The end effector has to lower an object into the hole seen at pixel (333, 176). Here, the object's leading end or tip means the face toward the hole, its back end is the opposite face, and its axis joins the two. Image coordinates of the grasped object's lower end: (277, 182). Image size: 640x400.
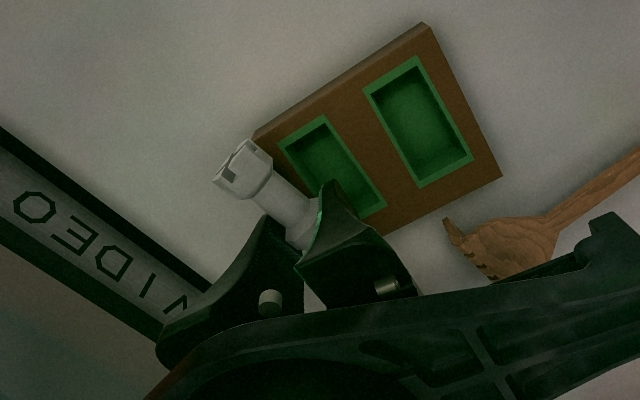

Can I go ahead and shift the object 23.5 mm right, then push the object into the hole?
Not yet. Roll the object 13° clockwise, as seen from its back end. Then make that move, and push it straight in.
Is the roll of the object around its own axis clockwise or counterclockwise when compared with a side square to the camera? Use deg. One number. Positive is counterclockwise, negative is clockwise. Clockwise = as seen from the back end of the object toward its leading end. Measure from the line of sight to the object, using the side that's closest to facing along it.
-30
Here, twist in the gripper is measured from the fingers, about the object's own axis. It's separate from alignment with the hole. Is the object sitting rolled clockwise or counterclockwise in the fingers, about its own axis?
counterclockwise
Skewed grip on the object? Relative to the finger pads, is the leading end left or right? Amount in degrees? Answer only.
0°
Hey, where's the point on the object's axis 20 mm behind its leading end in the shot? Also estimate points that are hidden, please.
(272, 207)
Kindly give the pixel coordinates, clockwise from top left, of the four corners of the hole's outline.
(282, 149), (326, 121), (380, 201), (338, 224)
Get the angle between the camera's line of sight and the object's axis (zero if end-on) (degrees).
29°
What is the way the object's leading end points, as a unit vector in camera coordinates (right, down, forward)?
[0.01, -0.51, 0.86]
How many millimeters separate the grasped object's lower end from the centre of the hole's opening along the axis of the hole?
12.5 mm
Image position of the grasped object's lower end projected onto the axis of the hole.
(333, 189)
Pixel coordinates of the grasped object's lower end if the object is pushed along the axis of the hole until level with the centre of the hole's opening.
(281, 169)
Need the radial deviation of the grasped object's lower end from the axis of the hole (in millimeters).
23.5 mm
